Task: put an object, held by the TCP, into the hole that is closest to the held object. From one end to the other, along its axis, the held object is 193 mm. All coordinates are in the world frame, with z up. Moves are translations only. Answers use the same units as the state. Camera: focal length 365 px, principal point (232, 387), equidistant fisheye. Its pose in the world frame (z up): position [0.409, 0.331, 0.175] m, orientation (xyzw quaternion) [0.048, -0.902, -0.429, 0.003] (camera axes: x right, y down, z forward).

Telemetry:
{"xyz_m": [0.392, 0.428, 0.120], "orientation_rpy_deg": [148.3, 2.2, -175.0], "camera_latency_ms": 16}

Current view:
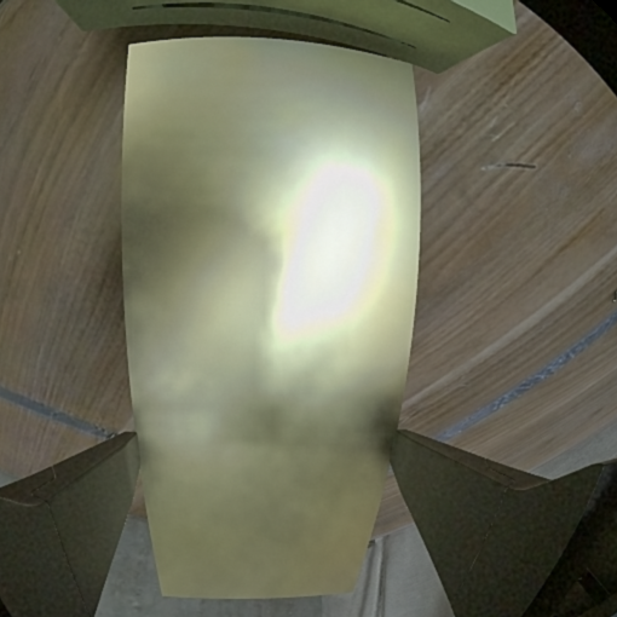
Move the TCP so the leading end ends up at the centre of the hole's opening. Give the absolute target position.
[0.392, 0.418, 0.116]
